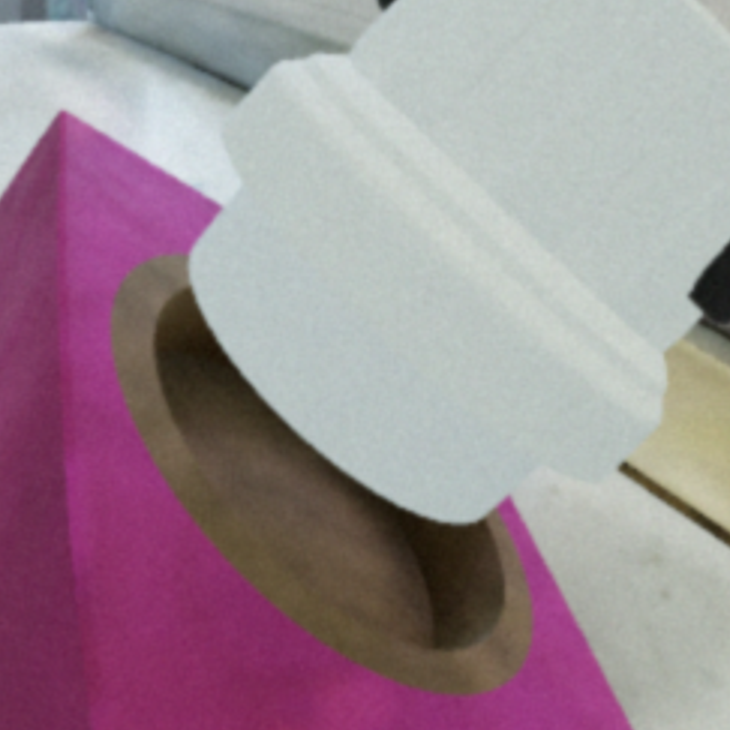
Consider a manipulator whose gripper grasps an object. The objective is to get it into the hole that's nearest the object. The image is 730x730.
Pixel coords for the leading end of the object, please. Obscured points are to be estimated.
(348, 370)
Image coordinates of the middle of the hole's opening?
(346, 451)
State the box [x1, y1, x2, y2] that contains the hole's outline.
[154, 284, 505, 650]
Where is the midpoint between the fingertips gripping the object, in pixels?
(539, 172)
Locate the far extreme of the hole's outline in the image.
(397, 393)
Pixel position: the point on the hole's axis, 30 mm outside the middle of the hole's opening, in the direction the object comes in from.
(513, 293)
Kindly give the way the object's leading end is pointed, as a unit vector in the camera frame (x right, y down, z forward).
[-0.66, 0.69, 0.30]
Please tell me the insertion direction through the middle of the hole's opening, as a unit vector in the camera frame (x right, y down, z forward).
[-0.68, 0.66, 0.33]
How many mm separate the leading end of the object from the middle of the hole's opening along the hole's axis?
2.3 mm
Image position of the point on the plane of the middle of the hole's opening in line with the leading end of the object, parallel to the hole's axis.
(338, 381)
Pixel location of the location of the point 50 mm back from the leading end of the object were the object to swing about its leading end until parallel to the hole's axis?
(598, 124)
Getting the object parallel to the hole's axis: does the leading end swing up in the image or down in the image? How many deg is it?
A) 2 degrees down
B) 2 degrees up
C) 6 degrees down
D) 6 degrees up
B
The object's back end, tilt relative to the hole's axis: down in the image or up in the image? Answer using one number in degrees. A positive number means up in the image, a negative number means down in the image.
+2
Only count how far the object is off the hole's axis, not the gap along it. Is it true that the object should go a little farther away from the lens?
No
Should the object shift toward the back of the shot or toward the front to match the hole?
Toward the front
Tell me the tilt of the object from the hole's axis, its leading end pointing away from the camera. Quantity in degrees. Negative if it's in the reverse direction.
-2
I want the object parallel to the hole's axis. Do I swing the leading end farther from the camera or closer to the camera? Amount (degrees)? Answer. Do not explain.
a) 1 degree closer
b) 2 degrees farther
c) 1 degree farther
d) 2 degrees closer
b
